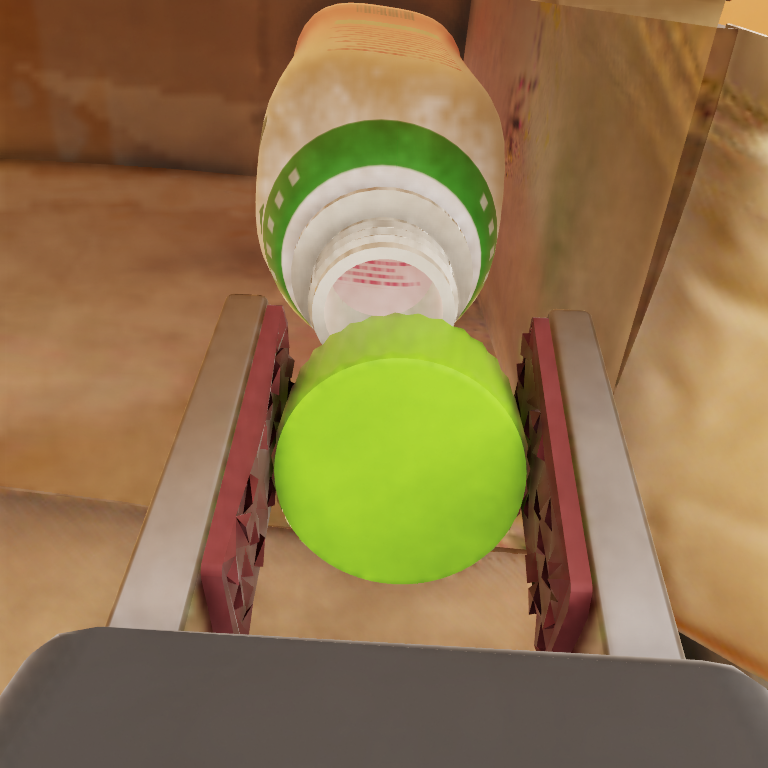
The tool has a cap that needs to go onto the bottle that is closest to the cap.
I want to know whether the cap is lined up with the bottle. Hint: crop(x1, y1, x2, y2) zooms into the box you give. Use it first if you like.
crop(220, 150, 630, 560)
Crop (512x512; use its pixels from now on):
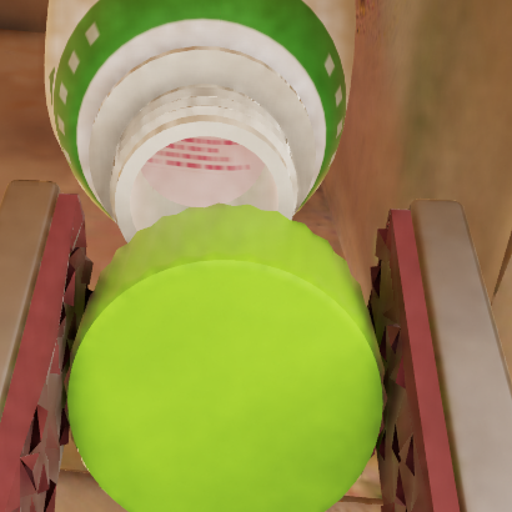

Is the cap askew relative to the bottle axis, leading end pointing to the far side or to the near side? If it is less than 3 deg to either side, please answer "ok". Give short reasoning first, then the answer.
If it were straight, the cap would be seen about 36° from end-on
It's seen about 23° from end-on
Its rear end leans 36 - 23 = 13° to the near side, so its leading end points to the far side
=> Far side

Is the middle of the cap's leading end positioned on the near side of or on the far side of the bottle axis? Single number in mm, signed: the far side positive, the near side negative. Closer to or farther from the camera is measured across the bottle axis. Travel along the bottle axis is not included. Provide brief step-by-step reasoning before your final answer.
Leading end at [226, 342], bottle at [204, 205]
Gap along the axis ≈ 32.5 mm
Pushed straight on, it lands at [217, 206]
Its miss has a component of 1.3 px to the far side
Scale that way ≈ 6.44 px/mm
Offset = 1.3 / 6.44 = 0.2 mm
=> 0.2

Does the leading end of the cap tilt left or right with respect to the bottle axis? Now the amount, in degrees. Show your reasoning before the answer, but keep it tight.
Leading end at [226, 342]
10 mm back along its center line: [225, 381]
If it were straight, that would be at [230, 399]
The difference has a component of 4.4 px left
At about 9.95 px/mm, that's 4.4 / 9.95 = 0.4 mm
Its rear end leans asin(0.4 / 10) = 2° that way, so its leading end points right
=> Right, 2 deg

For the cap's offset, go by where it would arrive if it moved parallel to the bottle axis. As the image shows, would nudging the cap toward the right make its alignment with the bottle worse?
Yes

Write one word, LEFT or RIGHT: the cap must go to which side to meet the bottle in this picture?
LEFT

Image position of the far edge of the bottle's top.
[209, 282]

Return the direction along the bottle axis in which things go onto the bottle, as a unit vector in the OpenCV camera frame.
[-0.02, -0.54, 0.84]

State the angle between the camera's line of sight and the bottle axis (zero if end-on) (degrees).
27 deg

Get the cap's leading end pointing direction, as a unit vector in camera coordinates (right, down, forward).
[0.04, -0.35, 0.94]

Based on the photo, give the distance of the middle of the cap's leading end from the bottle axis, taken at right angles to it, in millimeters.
1.8 mm

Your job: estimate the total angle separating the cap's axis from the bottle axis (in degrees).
13 deg
